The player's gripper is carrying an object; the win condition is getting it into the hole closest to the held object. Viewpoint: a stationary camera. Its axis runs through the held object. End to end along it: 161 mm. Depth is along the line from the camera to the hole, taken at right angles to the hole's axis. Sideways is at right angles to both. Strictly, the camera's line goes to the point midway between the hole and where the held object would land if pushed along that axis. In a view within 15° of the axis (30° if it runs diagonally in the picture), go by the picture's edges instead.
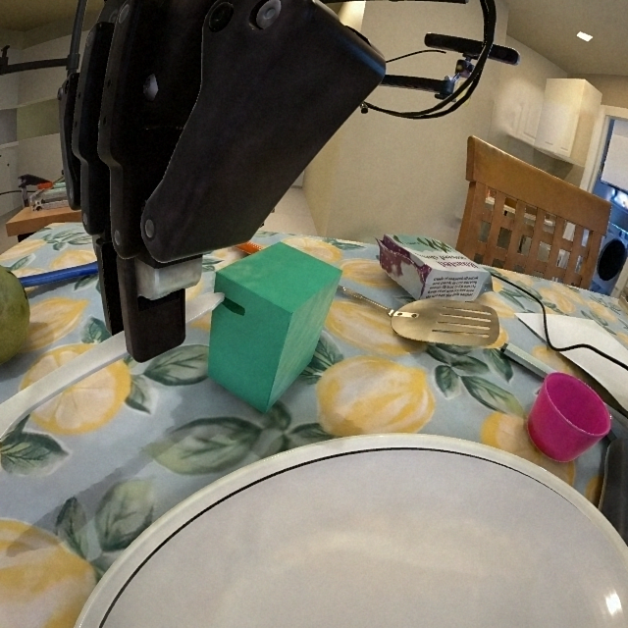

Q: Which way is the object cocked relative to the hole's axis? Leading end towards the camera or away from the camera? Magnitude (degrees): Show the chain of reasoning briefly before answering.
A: Leading end at (222, 295)
50 mm back along its center line: (125, 346)
If it were straight, that would be at (132, 350)
The difference has a component of 5.1 px away from the camera
At about 1.04 px/mm, that's 5.1 / 1.04 = 4.9 mm
Its rear end leans asin(4.9 / 50) = 6° that way, so its leading end points towards the camera
So: towards, 6 degrees
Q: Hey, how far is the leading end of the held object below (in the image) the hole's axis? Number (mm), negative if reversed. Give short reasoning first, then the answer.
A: Leading end at (222, 295), hole at (232, 306)
Gap along the axis ≈ 1.7 mm
Pushed straight in, it lands at (225, 294)
Its miss has a component of 14.0 px up in the image
Scale that way ≈ 2.23 px/mm
Offset = 14.0 / 2.23 = 6.3 mm
So: -6.3
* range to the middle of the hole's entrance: 14.5 cm
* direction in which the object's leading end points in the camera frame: [0.54, -0.39, 0.74]
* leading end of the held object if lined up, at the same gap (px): (229, 307)
